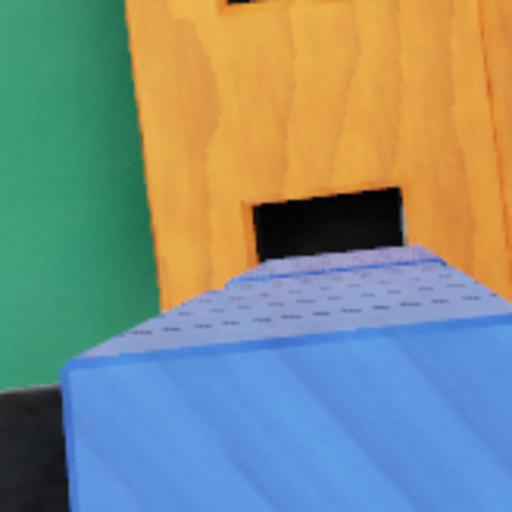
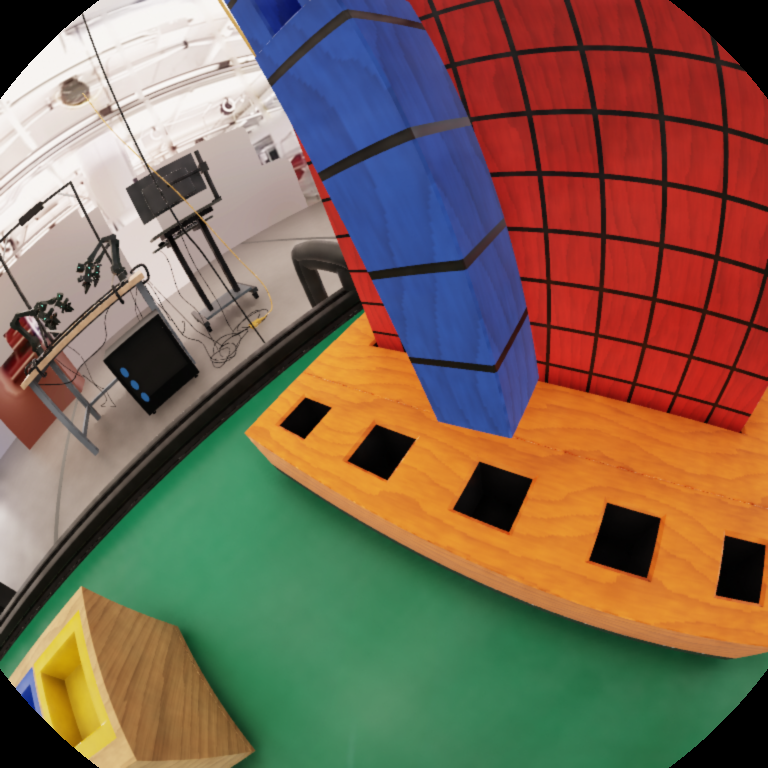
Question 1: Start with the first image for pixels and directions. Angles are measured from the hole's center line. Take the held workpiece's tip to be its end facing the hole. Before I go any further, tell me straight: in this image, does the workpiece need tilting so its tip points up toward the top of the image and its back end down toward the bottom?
Yes

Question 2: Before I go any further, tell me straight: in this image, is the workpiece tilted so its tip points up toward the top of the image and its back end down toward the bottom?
No

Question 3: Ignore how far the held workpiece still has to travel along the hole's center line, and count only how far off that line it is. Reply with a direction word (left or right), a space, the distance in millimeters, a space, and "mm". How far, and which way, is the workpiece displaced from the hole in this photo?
right 1.1 mm
